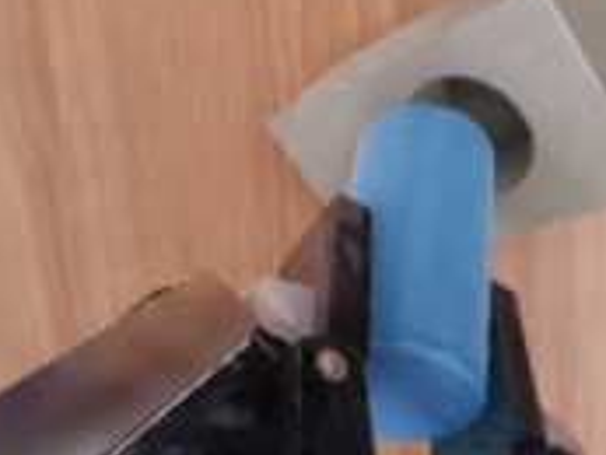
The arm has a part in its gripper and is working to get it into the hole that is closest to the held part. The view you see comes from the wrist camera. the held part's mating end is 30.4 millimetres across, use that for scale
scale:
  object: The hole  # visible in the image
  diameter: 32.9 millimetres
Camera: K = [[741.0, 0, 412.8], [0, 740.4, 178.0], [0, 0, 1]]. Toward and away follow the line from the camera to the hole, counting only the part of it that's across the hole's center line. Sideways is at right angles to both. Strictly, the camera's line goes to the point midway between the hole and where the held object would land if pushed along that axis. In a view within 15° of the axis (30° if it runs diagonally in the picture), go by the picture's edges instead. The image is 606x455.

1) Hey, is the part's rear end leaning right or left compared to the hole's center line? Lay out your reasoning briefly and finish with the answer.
Leading end at (425, 156)
50 mm back along its center line: (402, 344)
If it were straight, that would be at (306, 306)
The difference has a component of 99.5 px right
At about 5.78 px/mm, that's 99.5 / 5.78 = 17.2 mm
Its rear end leans asin(17.2 / 50) = 20° that way, so its leading end points left
=> right
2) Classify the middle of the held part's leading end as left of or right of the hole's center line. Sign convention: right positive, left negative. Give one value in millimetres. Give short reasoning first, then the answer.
Leading end at (425, 156), hole at (465, 139)
Gap along the axis ≈ 10.7 mm
Pushed straight in, it lands at (445, 132)
Its miss has a component of 20.3 px left
Scale that way ≈ 4.32 px/mm
Offset = 20.3 / 4.32 = 4.7 mm
=> -4.7
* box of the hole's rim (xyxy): [401, 76, 533, 197]
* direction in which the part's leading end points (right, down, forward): [0.09, -0.67, 0.73]
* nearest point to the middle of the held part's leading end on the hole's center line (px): (447, 163)
